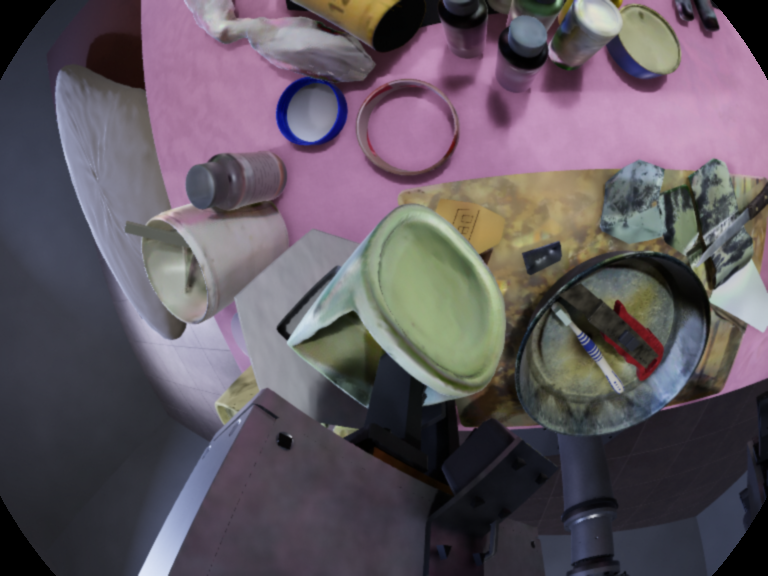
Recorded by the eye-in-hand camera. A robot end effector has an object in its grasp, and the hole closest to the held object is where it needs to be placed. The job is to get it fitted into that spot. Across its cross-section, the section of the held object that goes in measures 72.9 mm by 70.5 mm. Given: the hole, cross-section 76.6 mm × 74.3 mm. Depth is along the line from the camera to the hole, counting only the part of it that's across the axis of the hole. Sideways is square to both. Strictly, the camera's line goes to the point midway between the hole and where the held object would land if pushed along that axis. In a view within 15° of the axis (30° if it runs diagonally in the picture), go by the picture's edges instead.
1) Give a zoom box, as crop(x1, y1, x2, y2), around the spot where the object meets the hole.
crop(150, 140, 490, 480)
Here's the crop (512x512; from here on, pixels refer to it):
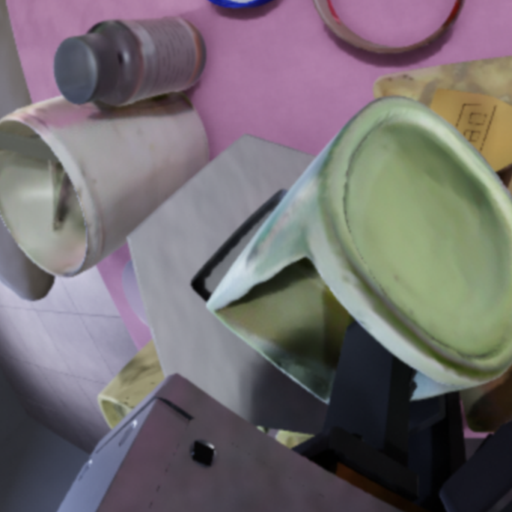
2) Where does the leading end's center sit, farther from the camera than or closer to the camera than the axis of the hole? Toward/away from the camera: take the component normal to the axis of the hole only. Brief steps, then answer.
Leading end at x=304, y=299, hole at x=290, y=282
Gap along the axis ≈ 30.5 mm
Pushed straight in, it lands at x=288, y=307
Its miss has a component of 15.4 px closer to the camera
Scale that way ≈ 1.9 px/mm
Offset = 15.4 / 1.9 = 8.1 mm
=> closer
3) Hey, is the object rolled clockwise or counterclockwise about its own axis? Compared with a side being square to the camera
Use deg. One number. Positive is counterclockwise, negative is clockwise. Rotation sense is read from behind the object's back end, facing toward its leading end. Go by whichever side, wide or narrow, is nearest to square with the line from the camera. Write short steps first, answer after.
Across its leading end, its midline runs from x=245, y=247 to x=360, y=346
Square to the camera, that would run from x=271, y=229 to x=340, y=369
So it's rolled about 27° counterclockwise
=> +27
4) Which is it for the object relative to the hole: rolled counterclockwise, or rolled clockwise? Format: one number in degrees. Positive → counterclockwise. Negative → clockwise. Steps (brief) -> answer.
Across its leading end, its midline runs from x=245, y=247 to x=360, y=346
Matched to the hole, that would run from x=249, y=242 to x=357, y=352
So it's rolled about 5° counterclockwise
=> +5
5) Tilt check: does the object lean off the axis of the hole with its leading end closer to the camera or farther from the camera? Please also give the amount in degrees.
closer, 16°
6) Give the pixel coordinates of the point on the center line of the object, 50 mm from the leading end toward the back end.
x=375, y=264
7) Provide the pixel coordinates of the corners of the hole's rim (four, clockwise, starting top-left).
x=184, y=280, x=284, y=183, x=385, y=281, x=299, y=387
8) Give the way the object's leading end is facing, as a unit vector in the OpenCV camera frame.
[-0.58, 0.37, 0.72]
